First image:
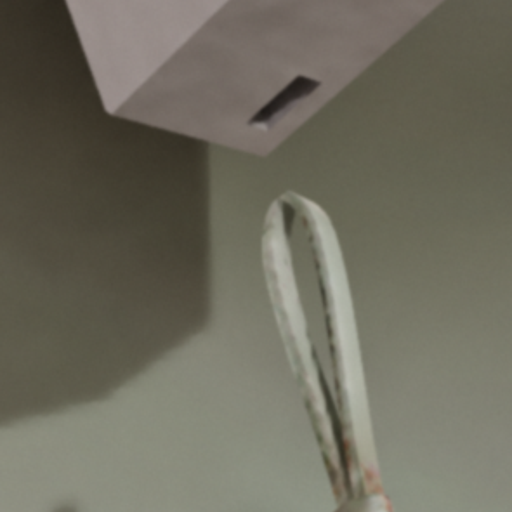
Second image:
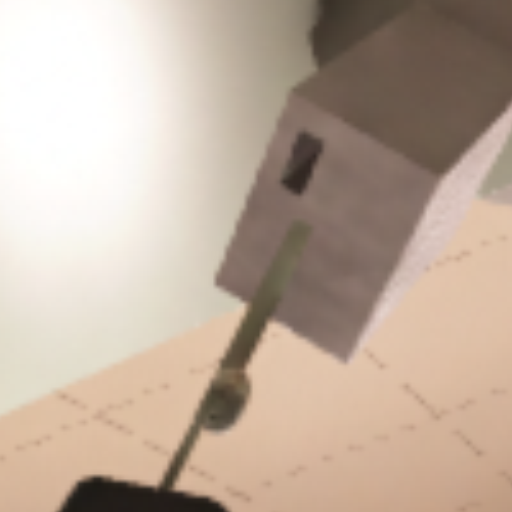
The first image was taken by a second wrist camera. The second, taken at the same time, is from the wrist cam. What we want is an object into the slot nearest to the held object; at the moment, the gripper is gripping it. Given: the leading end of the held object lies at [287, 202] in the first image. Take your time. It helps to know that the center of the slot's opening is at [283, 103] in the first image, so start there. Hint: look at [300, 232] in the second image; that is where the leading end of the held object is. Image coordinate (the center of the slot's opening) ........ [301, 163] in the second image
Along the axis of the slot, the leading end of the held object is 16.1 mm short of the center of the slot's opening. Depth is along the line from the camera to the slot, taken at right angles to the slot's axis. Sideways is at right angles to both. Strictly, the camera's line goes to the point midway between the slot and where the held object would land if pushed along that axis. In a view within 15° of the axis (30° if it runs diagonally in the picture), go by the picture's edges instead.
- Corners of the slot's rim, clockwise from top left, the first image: [244, 123], [299, 74], [322, 82], [268, 130]
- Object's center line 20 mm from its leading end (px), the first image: [324, 352]
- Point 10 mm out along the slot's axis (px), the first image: [311, 171]
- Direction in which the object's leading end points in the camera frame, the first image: [-0.23, -0.84, 0.49]
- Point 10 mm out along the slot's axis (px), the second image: [273, 186]
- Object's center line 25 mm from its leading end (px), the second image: [253, 325]
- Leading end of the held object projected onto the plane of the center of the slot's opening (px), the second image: [344, 191]
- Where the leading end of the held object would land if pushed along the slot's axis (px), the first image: [240, 86]

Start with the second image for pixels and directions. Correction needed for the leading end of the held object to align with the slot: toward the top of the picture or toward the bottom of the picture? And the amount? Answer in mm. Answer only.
7 mm up

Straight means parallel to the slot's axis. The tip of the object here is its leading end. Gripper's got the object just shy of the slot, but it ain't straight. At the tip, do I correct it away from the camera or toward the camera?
Toward

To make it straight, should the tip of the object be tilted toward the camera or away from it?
The tip should be tilted 5° toward the camera.

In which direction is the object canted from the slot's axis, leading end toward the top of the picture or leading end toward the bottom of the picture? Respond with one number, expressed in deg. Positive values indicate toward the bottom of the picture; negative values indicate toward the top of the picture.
-10

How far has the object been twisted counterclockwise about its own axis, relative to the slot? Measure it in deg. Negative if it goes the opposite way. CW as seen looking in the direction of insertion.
-1

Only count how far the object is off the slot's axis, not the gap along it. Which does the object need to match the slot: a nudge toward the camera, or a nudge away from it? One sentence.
It needs a nudge away from the camera.

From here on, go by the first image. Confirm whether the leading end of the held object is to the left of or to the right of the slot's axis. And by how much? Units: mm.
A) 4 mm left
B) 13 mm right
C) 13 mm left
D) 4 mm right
A

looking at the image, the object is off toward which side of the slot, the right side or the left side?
the left side
